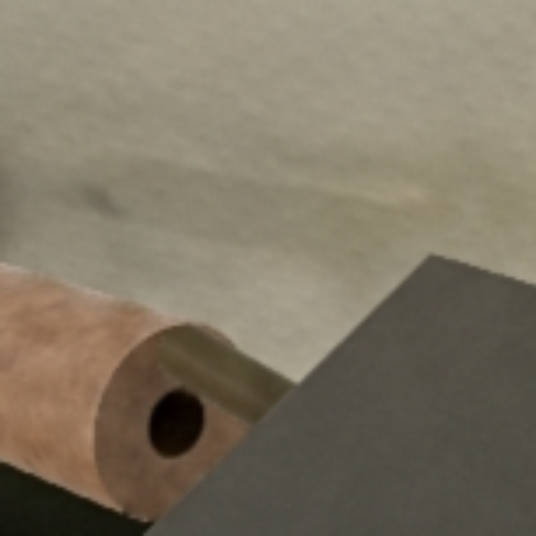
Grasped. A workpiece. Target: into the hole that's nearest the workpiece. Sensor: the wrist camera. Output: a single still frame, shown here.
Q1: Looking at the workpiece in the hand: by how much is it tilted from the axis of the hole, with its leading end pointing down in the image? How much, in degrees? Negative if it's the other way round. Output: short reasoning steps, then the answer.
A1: Leading end at (179, 349)
10 mm back along its center line: (245, 388)
If it were straight, that would be at (257, 374)
The difference has a component of 17.5 px down in the image
At about 12.78 px/mm, that's 17.5 / 12.78 = 1.4 mm
Its tail end leans asin(1.4 / 10) = 8° that way, so its leading end points up in the image
=> -8

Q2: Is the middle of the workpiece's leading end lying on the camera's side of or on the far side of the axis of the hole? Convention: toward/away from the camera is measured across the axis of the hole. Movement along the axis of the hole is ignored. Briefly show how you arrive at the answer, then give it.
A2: Leading end at (179, 349), hole at (176, 422)
Gap along the axis ≈ 4.8 mm
Pushed straight in, it lands at (145, 338)
Its miss has a component of 58.2 px towards the camera
Scale that way ≈ 9.06 px/mm
Offset = 58.2 / 9.06 = 6.4 mm
=> Camera's side

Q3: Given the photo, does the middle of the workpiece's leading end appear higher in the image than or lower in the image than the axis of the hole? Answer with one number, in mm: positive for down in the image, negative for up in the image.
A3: -5.9

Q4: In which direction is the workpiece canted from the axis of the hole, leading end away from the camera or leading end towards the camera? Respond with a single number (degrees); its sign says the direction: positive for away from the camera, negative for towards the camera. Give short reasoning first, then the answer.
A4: If it were straight, the workpiece would be seen about 40° from end-on
It's seen about 37° from end-on
Its tail end leans 40 - 37 = 3° towards the camera, so its leading end points away from the camera
=> 3

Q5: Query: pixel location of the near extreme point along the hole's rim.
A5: (151, 414)
